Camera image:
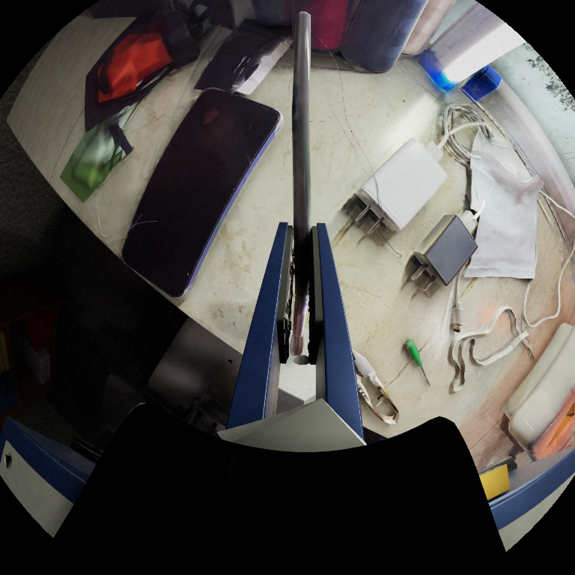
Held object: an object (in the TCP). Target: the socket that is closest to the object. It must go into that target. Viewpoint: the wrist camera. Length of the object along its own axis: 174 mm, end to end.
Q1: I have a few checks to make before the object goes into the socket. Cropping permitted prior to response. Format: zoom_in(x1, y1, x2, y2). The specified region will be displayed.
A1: zoom_in(240, 300, 340, 400)
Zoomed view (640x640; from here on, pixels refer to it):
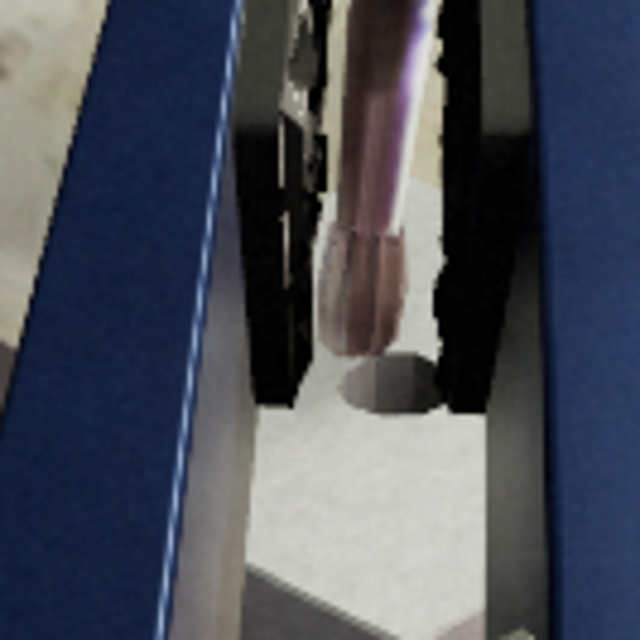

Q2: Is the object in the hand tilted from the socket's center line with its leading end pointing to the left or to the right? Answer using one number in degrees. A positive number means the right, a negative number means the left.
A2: -1

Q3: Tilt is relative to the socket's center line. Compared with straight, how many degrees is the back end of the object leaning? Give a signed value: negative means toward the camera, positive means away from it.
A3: +10°

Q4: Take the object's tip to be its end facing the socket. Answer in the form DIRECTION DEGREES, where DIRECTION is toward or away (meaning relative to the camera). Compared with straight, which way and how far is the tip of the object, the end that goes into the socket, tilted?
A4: toward 10

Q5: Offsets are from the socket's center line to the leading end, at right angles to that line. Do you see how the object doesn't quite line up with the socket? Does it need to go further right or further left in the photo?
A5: It needs to go further right.

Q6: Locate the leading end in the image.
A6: (356, 352)

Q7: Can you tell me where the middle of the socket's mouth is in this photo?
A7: (398, 384)

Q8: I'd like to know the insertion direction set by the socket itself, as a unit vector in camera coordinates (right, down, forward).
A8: [0.02, 0.74, 0.67]

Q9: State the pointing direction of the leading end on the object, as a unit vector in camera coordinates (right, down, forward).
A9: [-0.01, 0.85, 0.53]

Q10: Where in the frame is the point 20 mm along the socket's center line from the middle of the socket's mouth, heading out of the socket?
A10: (406, 266)

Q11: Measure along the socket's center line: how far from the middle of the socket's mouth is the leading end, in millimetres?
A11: 4.8 mm

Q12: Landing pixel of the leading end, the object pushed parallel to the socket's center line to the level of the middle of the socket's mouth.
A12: (356, 378)
